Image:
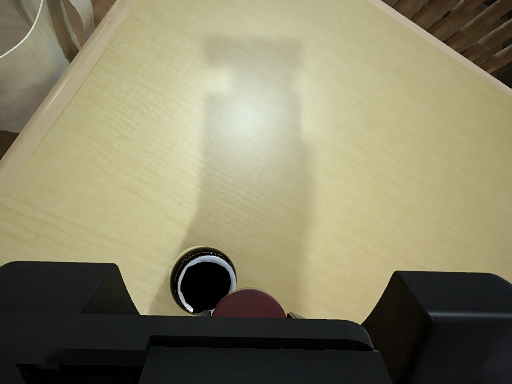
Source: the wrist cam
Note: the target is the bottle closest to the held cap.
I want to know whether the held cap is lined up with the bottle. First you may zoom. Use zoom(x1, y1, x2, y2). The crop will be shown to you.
zoom(150, 184, 350, 384)
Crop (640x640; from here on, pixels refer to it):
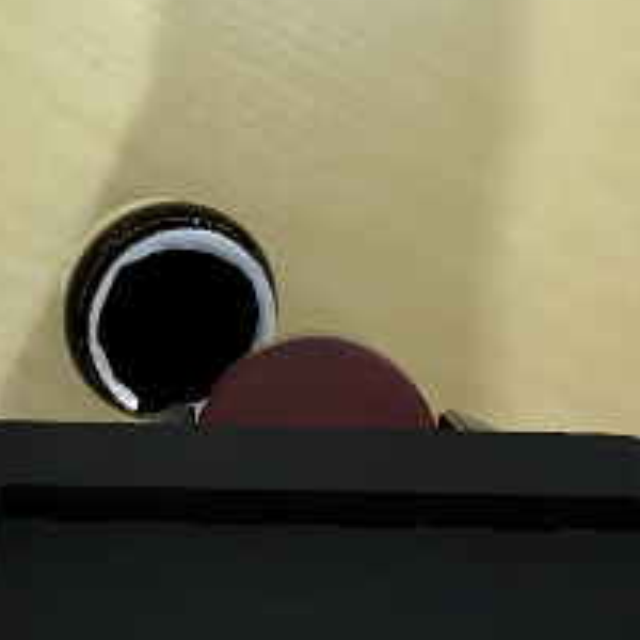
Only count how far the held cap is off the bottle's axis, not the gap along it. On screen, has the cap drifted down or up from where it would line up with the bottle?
Down
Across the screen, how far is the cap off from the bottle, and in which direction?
18 mm to the right
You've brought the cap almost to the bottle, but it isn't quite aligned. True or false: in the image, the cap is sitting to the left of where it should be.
False
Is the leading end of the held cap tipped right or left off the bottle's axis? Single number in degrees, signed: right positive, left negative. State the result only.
13
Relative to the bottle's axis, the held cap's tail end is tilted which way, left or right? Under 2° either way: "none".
left
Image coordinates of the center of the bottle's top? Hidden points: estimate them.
[185, 323]
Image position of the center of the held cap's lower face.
[316, 460]
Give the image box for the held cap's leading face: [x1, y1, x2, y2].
[191, 330, 439, 599]
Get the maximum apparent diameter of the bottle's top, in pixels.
196
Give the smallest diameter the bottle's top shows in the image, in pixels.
183
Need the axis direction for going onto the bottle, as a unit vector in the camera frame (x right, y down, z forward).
[-0.26, 0.17, 0.95]
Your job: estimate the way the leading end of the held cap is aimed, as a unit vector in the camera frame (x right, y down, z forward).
[-0.03, 0.25, 0.97]
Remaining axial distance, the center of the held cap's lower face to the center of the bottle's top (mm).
Can't tell exactly when looking along the axis: about 15 to 35 mm. A look from the side would help.
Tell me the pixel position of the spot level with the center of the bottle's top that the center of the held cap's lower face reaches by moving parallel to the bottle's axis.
[276, 415]
